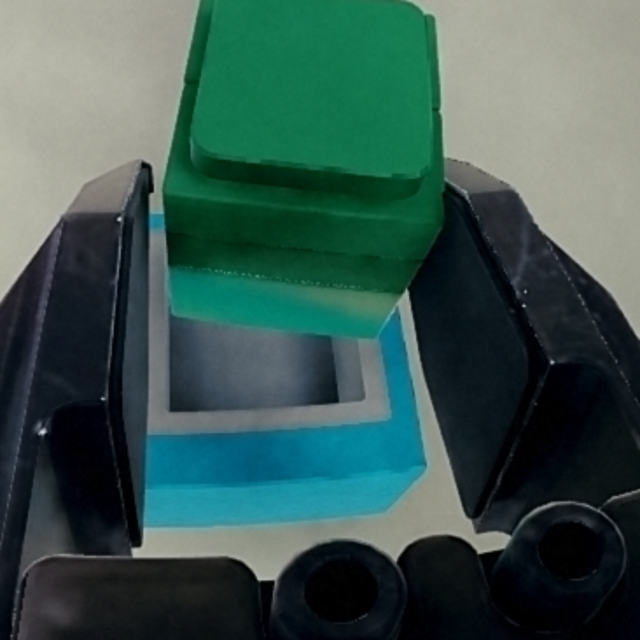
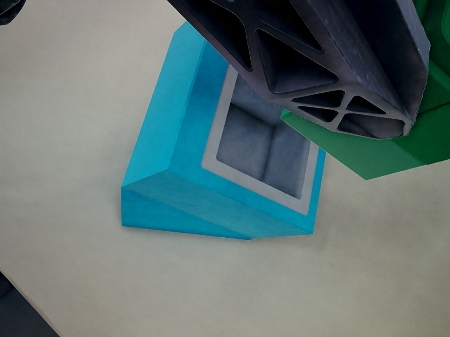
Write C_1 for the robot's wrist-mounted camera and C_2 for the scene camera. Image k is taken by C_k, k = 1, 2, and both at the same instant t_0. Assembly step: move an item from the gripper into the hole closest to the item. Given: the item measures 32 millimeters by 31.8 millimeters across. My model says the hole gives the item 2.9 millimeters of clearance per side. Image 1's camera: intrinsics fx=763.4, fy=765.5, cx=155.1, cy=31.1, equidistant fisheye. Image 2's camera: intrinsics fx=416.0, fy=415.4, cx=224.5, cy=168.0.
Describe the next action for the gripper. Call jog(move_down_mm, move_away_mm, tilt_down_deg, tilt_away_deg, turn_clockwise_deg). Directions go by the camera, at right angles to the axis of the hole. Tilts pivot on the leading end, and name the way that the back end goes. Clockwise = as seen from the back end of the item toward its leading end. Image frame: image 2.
jog(-0.1, 2.7, 5, 5, -11)
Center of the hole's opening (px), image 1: [260, 321]
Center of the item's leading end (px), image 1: [285, 238]
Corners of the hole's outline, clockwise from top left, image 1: [164, 245], [341, 237], [366, 400], [165, 412]
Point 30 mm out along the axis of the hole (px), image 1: [271, 240]
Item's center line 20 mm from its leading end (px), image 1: [298, 174]
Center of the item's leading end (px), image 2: [340, 106]
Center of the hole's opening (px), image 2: [271, 132]
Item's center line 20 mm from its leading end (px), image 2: [398, 76]
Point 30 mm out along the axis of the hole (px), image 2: [337, 107]
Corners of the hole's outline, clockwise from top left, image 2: [241, 61], [316, 109], [300, 200], [215, 159]
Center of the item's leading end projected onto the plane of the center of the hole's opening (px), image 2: [265, 134]
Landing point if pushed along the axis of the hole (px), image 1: [270, 329]
